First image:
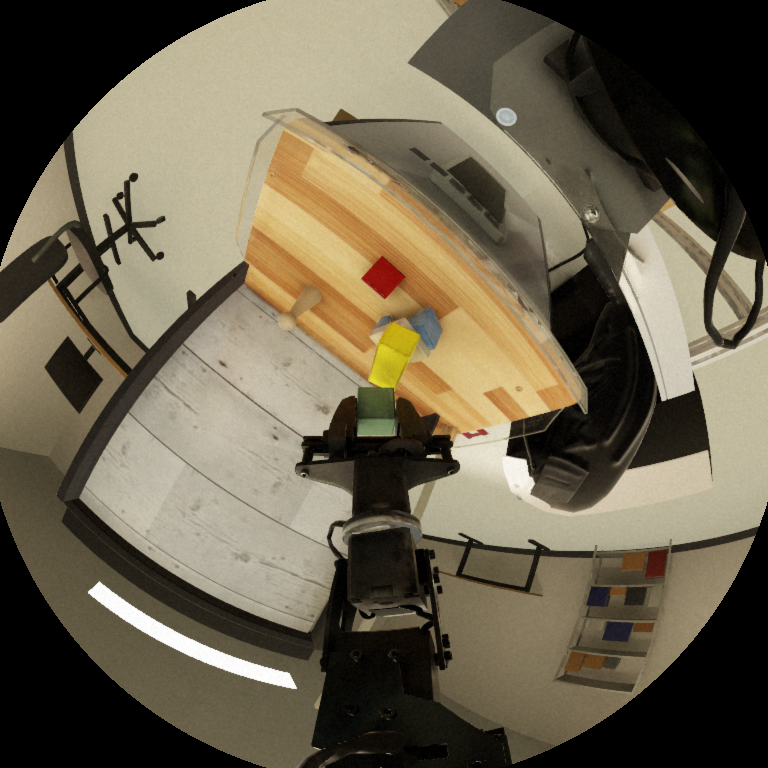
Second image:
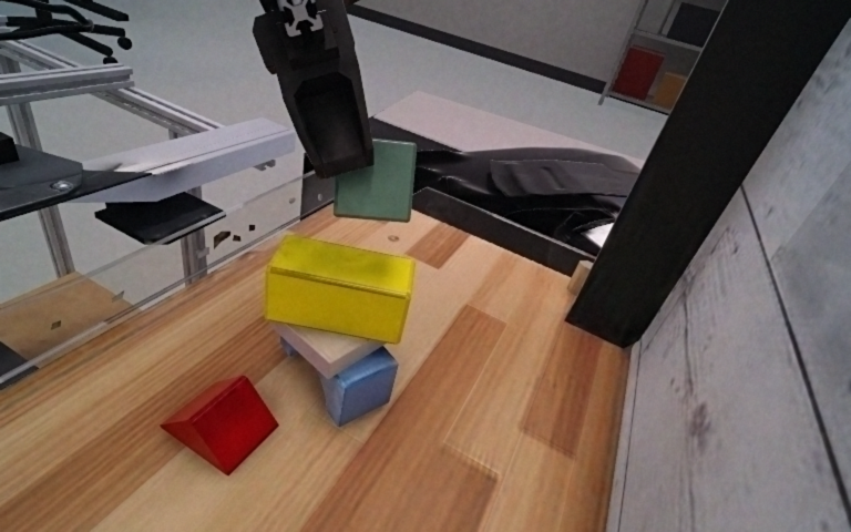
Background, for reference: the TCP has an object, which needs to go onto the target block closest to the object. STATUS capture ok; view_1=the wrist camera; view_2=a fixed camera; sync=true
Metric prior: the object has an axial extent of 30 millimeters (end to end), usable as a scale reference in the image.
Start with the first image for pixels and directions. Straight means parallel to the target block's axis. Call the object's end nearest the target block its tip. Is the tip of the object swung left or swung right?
It's swung left.

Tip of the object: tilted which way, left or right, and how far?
23.8° to the left

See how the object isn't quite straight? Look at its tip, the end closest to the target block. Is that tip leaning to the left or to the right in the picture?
Left

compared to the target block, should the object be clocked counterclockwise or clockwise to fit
clockwise

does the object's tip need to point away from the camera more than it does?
no

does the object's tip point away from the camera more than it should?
yes

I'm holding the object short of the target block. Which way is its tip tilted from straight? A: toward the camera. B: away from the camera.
B

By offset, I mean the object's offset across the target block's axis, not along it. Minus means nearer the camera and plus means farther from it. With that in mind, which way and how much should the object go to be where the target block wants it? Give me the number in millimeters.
-7 mm

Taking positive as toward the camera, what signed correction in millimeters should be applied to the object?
+7 mm

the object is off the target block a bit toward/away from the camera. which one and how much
away, 7 mm
